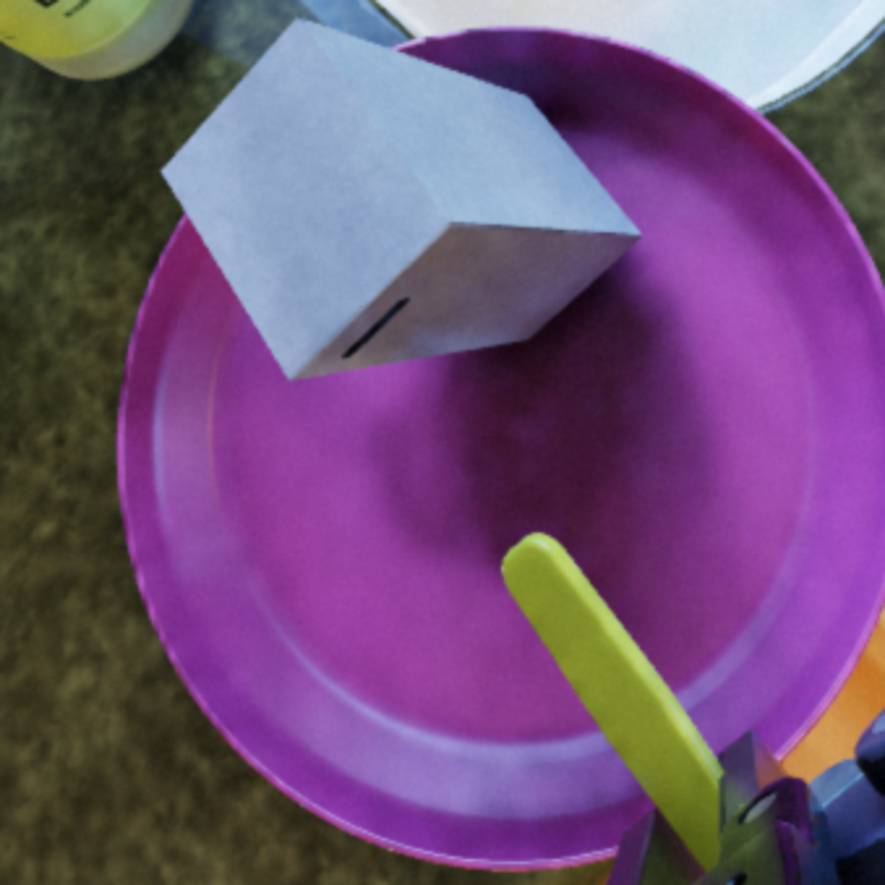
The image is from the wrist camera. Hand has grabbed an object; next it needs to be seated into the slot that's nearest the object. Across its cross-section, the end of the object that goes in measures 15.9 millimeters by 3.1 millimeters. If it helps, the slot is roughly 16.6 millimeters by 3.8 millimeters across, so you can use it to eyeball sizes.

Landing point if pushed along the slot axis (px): (372, 326)
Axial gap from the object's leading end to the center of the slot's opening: 42.3 mm
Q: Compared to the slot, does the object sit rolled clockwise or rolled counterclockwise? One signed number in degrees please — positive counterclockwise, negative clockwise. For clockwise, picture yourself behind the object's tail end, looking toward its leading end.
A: 23
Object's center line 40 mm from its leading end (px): (687, 786)
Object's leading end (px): (517, 543)
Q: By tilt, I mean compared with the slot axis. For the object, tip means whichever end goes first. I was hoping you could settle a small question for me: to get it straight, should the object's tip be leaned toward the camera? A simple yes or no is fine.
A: No
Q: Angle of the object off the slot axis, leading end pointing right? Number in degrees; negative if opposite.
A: -1
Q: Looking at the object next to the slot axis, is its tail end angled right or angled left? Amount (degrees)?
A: Right, 1°
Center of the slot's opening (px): (375, 328)
